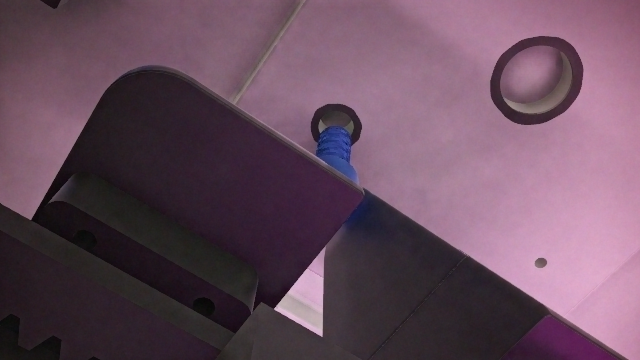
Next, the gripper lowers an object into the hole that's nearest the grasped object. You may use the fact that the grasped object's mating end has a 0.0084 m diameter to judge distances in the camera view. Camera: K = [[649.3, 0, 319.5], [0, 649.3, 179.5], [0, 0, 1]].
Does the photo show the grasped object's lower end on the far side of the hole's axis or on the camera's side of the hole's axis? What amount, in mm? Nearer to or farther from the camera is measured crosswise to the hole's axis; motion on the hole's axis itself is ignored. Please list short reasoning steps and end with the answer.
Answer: Leading end at (334, 140), hole at (336, 127)
Gap along the axis ≈ 1.1 mm
Pushed straight in, it lands at (335, 138)
Its miss has a component of 11.2 px away from the camera
Scale that way ≈ 3.71 px/mm
Offset = 11.2 / 3.71 = 3.0 mm
Answer: 3.0 mm to the far side
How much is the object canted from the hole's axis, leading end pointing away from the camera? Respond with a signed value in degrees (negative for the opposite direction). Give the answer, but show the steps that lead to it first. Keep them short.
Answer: If it were straight, the object would be seen about 23° from end-on
It's seen about 27° from end-on
Its tail end leans 27 - 23 = 4° away from the camera, so its leading end points towards the camera
Answer: -4
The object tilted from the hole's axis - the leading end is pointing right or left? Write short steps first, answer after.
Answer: Leading end at (334, 140)
10 mm back along its center line: (333, 159)
If it were straight, that would be at (334, 157)
The difference has a component of 1.4 px left
At about 4.23 px/mm, that's 1.4 / 4.23 = 0.3 mm
Its tail end leans asin(0.3 / 10) = 2° that way, so its leading end points right
Answer: Right
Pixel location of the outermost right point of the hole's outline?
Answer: (353, 128)
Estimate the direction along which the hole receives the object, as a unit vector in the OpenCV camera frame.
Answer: [0.03, -0.45, 0.89]
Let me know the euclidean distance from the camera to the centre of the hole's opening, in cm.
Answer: 16.2 cm
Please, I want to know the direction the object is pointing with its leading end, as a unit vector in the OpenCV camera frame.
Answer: [0.07, -0.51, 0.86]
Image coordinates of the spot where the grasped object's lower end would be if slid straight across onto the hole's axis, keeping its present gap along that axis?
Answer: (336, 129)
